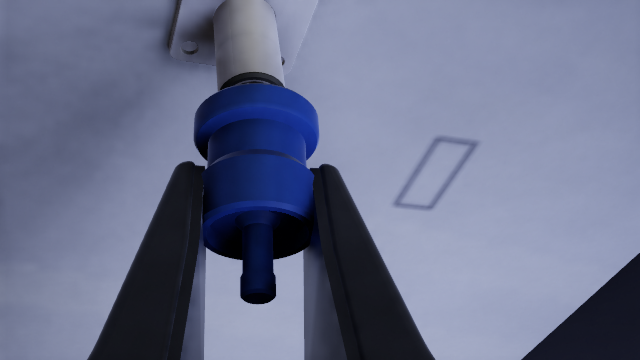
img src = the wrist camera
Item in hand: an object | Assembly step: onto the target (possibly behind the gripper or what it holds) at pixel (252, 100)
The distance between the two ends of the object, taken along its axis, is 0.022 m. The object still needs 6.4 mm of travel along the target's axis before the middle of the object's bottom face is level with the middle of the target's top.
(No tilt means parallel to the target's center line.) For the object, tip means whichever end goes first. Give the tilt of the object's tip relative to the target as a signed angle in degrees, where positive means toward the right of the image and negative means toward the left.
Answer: +4.4°

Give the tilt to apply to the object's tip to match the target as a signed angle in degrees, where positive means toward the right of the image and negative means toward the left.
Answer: -4.4°

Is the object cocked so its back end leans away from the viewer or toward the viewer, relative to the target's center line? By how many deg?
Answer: Away, 6.8°

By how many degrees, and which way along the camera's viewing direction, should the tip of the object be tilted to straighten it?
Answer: 6.8° away from the camera

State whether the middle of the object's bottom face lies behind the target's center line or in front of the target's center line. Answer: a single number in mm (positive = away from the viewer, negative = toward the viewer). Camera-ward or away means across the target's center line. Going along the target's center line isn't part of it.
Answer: -3.3

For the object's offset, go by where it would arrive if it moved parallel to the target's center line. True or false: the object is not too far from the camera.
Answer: True

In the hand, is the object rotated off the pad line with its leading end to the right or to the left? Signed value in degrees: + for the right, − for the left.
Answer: 0.0
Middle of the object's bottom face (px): (256, 119)
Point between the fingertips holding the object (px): (262, 207)
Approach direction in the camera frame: [-0.13, -0.77, 0.62]
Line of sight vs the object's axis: 53.5°
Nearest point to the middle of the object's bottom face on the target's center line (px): (256, 139)
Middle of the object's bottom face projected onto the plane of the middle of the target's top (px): (252, 80)
